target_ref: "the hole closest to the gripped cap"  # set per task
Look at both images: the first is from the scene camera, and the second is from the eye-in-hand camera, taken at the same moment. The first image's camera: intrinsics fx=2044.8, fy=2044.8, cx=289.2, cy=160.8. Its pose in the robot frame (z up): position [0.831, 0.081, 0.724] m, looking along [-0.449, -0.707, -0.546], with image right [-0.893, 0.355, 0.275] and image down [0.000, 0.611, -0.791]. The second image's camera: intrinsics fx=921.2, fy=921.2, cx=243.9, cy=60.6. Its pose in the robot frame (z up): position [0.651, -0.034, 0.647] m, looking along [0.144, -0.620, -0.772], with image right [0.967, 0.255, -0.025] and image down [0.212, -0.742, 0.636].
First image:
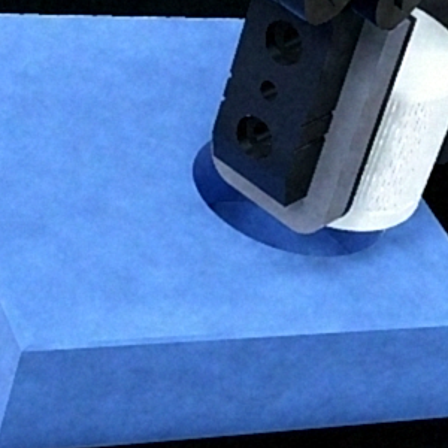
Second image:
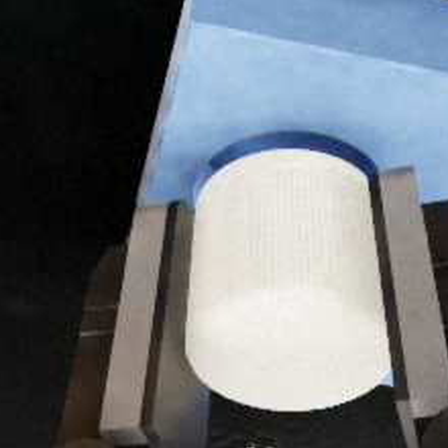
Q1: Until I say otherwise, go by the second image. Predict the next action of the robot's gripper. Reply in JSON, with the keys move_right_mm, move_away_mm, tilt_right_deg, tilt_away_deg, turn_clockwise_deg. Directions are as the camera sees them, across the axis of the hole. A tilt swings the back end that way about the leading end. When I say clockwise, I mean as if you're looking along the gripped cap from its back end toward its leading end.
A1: {"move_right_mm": 0.2, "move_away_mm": 5.8, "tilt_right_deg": 0, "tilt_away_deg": 0, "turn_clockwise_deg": 0}
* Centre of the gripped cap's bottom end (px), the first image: [329, 171]
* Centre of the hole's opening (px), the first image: [291, 191]
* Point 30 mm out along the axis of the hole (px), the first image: [346, 34]
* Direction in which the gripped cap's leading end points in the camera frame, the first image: [-0.27, 0.79, 0.55]
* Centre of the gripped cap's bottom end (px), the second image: [288, 214]
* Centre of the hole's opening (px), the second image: [289, 200]
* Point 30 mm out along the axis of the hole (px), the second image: [292, 360]
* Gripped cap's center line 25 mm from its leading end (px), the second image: [291, 356]
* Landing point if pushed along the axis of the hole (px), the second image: [288, 176]
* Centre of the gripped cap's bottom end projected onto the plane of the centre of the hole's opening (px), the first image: [314, 212]
